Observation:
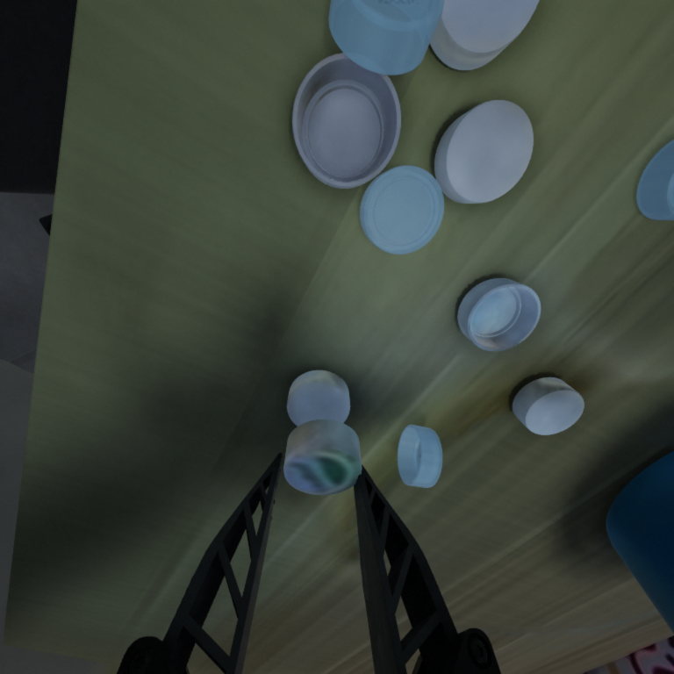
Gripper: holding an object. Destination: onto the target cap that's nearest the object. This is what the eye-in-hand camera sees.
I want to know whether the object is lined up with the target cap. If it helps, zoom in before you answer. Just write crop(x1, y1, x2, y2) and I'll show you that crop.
crop(240, 340, 390, 490)
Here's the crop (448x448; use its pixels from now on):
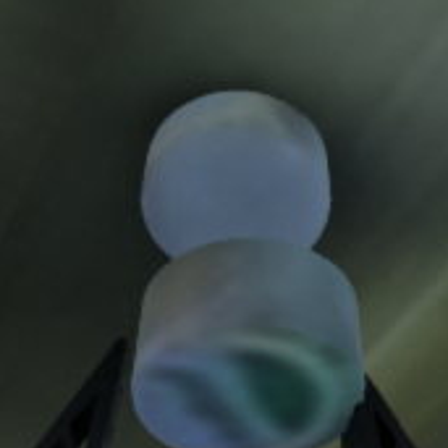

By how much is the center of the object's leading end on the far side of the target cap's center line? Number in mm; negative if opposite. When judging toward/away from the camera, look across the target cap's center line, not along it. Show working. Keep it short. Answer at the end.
Leading end at x=250, y=311, target cap at x=235, y=209
Gap along the axis ≈ 23.4 mm
Pushed straight on, it lands at x=252, y=210
Its miss has a component of 0.7 px farther from the camera
Scale that way ≈ 4.46 px/mm
Offset = 0.7 / 4.46 = 0.2 mm
=> 0.2

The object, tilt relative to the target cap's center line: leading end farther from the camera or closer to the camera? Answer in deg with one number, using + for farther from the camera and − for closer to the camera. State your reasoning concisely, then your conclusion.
Leading end at x=250, y=311
10 mm back along its center line: x=249, y=370
If it were straight, that would be at x=249, y=365
The difference has a component of 5.2 px farther from the camera
At about 5.02 px/mm, that's 5.2 / 5.02 = 1.0 mm
Its rear end leans asin(1.0 / 10) = 6° that way, so its leading end points closer to the camera
=> -6

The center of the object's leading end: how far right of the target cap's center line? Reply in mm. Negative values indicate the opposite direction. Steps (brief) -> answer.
Leading end at x=250, y=311, target cap at x=235, y=209
Gap along the axis ≈ 23.4 mm
Pushed straight on, it lands at x=252, y=210
Its miss has a component of 16.3 px right
Scale that way ≈ 5.61 px/mm
Offset = 16.3 / 5.61 = 2.9 mm
=> 2.9

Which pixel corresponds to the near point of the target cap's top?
x=238, y=129

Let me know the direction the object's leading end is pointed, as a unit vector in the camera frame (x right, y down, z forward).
[-0.03, -0.51, 0.86]

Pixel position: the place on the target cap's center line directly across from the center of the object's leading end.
x=231, y=310
